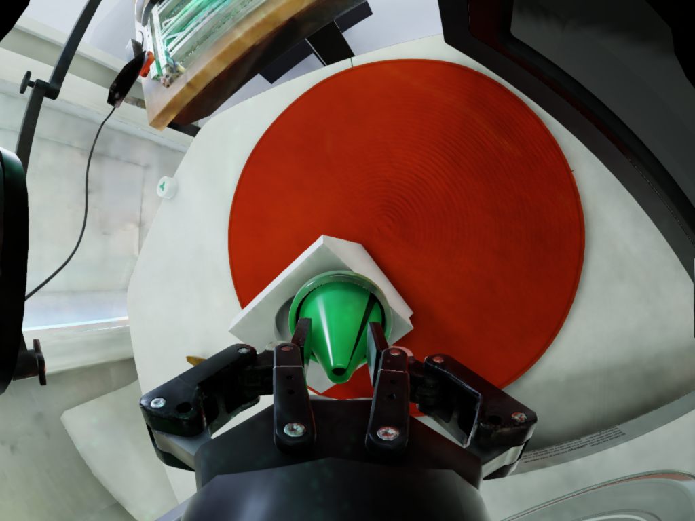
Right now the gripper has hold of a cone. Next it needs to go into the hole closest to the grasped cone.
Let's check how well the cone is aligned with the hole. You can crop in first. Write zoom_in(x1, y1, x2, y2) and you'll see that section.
zoom_in(240, 190, 490, 440)
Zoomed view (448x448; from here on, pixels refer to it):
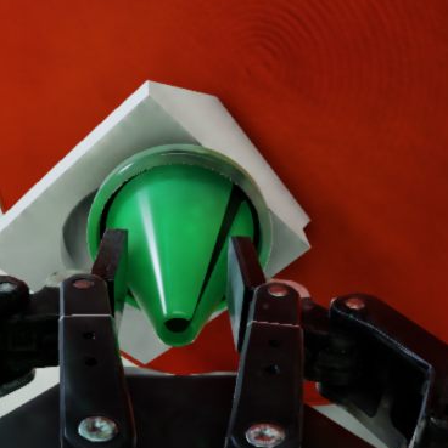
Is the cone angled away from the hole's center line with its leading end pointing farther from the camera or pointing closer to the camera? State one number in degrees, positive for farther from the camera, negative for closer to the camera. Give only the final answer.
+12
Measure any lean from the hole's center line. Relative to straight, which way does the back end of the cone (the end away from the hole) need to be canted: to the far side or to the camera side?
Far side
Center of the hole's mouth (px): [145, 250]
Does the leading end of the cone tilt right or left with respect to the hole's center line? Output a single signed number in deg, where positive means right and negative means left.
+5
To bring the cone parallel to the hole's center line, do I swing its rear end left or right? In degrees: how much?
Right, 5°
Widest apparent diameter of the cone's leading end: 179 px
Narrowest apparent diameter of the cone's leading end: 162 px
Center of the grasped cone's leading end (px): [179, 230]
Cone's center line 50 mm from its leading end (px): [177, 296]
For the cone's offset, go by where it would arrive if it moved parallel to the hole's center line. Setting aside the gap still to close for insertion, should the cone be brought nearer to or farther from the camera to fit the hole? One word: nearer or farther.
farther
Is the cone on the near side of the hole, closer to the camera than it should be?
Yes
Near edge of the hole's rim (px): [137, 177]
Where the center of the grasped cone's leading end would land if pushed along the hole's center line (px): [178, 217]
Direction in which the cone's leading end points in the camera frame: [-0.01, -0.23, 0.97]
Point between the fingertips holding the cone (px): [179, 260]
